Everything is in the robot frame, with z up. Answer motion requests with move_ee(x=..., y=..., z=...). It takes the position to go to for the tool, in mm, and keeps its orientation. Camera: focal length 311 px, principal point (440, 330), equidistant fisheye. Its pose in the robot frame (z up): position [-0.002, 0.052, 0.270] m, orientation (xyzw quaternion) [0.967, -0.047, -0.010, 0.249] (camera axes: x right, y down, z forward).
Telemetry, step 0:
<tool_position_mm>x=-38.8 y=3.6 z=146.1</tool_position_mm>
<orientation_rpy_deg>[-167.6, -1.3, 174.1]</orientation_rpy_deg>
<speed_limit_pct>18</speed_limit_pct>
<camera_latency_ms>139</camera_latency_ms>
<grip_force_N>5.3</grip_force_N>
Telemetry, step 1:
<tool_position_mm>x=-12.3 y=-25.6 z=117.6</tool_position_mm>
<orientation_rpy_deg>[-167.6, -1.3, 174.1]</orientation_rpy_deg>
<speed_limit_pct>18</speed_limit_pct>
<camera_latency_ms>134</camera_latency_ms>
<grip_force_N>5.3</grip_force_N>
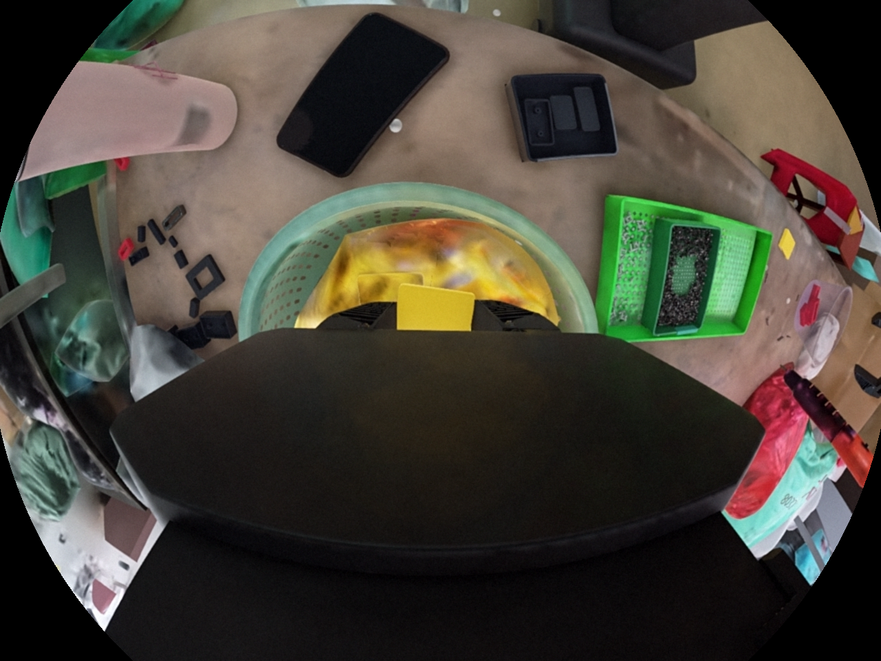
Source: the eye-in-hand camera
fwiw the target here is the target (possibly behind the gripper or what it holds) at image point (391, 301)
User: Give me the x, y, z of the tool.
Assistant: x=-12.3 y=-25.6 z=117.6

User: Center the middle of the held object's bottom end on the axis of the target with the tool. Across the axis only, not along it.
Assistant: move_ee(x=-38.1, y=-22.2, z=117.6)

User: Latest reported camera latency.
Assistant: 134 ms
